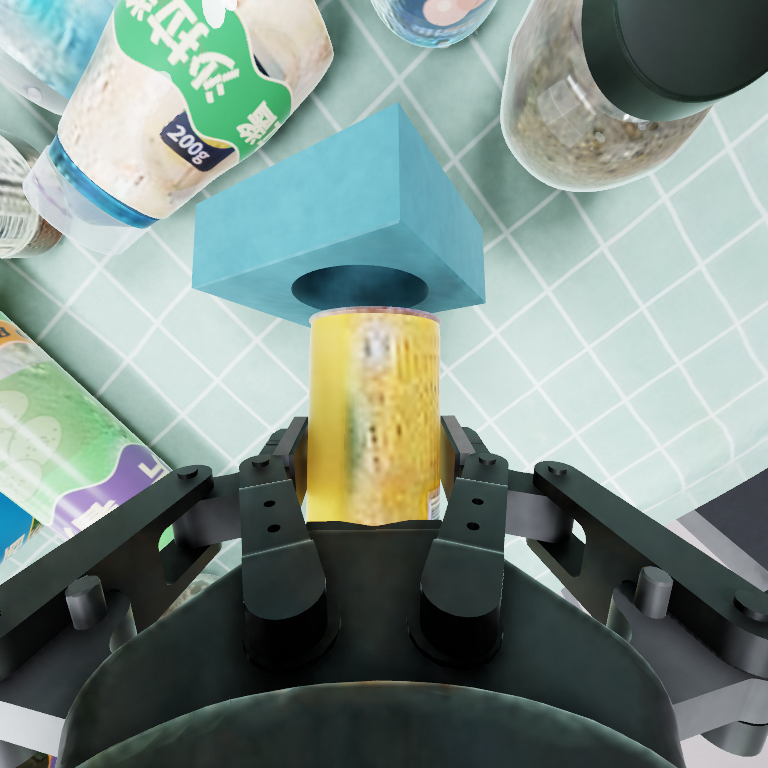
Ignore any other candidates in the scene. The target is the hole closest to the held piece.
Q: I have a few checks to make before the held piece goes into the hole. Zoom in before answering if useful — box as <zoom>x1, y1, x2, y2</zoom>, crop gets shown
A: <zoom>60, 230, 520, 690</zoom>
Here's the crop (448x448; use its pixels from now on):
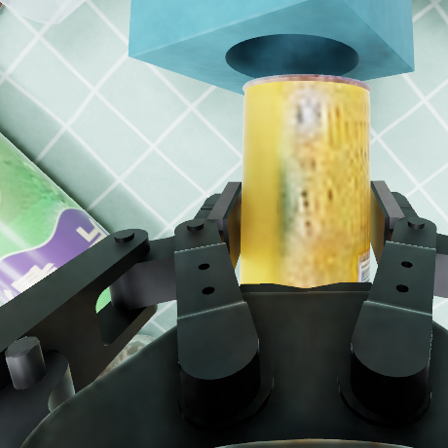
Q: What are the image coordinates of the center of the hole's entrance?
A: [293, 62]
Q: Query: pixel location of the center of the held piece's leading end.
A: [307, 88]
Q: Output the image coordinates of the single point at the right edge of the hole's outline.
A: [358, 62]
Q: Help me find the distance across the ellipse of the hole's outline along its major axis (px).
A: 134 px
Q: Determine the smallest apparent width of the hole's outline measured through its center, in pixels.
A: 48 px
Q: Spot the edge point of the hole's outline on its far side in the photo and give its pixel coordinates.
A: [294, 82]
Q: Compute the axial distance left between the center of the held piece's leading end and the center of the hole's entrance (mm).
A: 10.2 mm
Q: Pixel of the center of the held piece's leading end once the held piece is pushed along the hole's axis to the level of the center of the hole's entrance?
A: [307, 63]
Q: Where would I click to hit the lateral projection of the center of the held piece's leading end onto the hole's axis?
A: [293, 87]
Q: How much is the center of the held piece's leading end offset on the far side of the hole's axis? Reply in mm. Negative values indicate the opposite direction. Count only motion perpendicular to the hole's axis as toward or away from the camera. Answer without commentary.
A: 1.3
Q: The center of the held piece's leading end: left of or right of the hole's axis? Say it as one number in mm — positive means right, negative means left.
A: 5.6
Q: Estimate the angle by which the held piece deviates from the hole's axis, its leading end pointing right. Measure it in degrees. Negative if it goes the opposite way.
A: 1
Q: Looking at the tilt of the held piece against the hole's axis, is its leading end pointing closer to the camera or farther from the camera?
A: Closer
